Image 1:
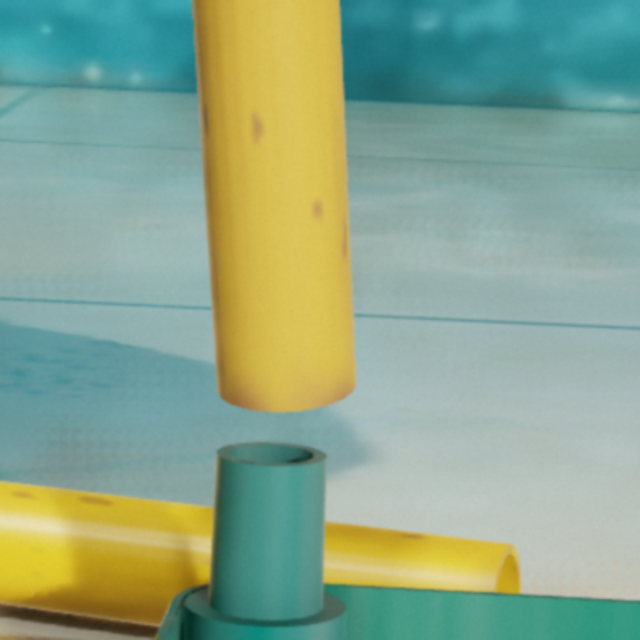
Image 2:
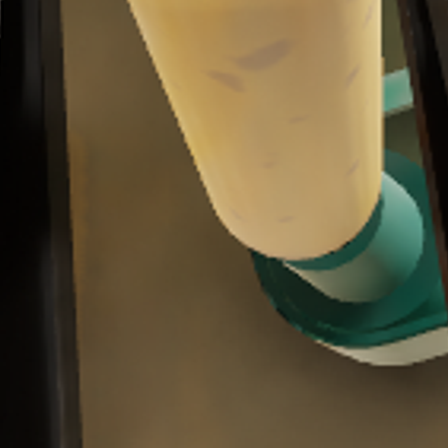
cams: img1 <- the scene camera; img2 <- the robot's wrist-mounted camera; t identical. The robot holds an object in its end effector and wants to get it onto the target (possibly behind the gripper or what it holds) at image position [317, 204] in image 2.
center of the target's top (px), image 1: (271, 453)
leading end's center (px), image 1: (286, 385)
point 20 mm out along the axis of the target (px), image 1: (276, 313)
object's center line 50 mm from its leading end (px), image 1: (267, 35)
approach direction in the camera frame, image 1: [-0.05, 0.97, 0.22]
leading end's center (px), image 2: (294, 173)
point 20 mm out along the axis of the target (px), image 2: (274, 171)
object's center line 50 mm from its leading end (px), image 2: (274, 77)
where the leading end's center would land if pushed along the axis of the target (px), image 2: (314, 189)
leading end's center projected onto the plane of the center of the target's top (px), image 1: (284, 455)

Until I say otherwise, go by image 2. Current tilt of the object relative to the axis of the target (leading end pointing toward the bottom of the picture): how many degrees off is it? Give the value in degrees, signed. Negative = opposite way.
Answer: -1

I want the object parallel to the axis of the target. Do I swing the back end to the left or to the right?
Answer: left

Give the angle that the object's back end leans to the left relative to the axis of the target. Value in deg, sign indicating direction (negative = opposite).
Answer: -12

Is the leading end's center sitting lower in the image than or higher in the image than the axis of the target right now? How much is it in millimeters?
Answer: higher, 2 mm

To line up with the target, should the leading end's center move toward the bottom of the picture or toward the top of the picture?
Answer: down

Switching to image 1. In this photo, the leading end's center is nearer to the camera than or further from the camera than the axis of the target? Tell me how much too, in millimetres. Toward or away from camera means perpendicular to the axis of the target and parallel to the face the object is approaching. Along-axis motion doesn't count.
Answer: 0 mm

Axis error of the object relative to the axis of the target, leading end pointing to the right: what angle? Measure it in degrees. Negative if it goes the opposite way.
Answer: +5

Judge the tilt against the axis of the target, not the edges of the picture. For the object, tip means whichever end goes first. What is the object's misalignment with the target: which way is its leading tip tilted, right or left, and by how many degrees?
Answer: Right, 5 degrees
